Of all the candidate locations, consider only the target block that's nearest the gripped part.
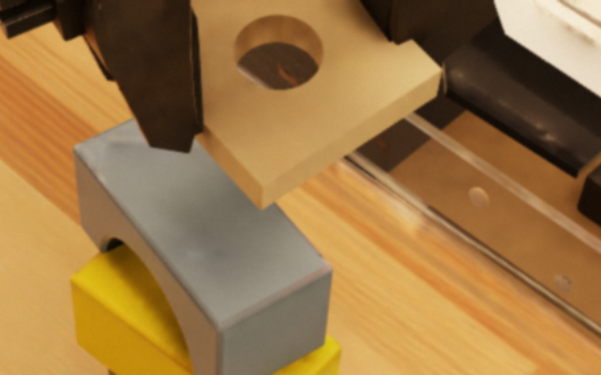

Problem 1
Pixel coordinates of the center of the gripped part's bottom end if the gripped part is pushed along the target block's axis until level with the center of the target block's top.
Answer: (271, 206)
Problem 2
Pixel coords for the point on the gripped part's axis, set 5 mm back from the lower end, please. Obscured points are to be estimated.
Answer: (278, 63)
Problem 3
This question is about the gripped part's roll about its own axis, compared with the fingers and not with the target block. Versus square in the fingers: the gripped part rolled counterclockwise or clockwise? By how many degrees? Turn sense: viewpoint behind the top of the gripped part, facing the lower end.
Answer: counterclockwise, 10°
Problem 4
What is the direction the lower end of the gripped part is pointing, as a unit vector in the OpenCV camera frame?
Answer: [0.01, 0.44, 0.90]
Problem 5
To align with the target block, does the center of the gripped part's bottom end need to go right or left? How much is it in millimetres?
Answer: left, 15.6 mm
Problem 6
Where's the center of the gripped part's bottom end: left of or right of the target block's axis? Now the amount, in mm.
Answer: right, 15.6 mm
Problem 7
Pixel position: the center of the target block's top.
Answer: (198, 203)
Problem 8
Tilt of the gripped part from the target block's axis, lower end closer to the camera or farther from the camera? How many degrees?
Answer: farther, 11°
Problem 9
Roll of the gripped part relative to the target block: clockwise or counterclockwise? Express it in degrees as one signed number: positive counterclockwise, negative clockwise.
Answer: 4
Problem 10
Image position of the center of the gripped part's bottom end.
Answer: (278, 77)
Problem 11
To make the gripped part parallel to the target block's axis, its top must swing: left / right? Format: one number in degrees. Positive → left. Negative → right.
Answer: -1
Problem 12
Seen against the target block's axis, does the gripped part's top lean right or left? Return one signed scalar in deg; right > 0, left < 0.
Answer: -1
